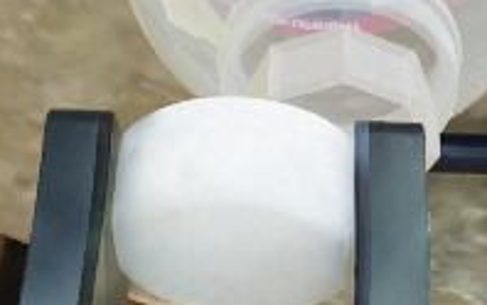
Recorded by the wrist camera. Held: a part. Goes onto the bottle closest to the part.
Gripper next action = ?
Tilt the part's tail end 11° to the near side, pivoting on its leading end. Shift the part 10.2 mm right. Then push it straight on.
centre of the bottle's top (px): x=337, y=149
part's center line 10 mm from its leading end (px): x=233, y=255
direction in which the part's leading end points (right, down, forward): [0.08, -0.83, 0.55]
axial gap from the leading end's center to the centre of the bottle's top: 3.1 mm
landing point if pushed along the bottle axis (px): x=241, y=151
